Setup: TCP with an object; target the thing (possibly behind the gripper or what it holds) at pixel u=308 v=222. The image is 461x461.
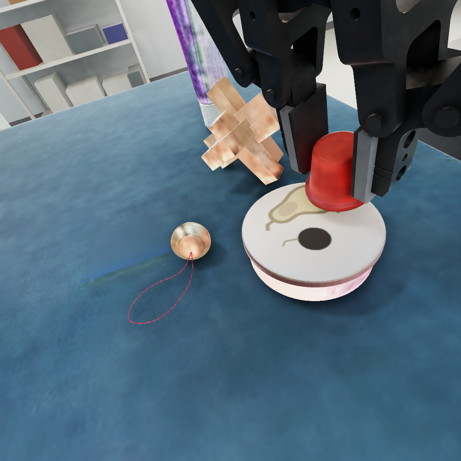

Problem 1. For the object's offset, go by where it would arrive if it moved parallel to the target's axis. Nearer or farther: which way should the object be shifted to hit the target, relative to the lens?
Nearer

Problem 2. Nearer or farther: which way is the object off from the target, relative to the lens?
Farther
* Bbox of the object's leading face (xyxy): [305, 163, 375, 212]
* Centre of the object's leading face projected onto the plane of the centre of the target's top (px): (336, 201)
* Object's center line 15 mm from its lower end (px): (338, 164)

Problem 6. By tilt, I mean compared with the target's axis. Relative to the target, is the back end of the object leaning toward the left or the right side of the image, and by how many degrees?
Toward the left side, 5.6 degrees

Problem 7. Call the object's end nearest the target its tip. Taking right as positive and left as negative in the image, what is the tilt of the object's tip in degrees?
5.6°

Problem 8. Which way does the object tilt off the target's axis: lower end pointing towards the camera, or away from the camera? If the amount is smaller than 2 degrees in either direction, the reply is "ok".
Away

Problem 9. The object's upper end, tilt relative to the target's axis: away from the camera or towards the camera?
Towards
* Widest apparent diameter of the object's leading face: 71 px
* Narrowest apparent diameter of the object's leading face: 48 px
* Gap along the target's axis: 10.5 mm
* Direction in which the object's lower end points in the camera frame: [0.33, 0.55, 0.77]
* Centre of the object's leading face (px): (338, 186)
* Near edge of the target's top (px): (301, 280)
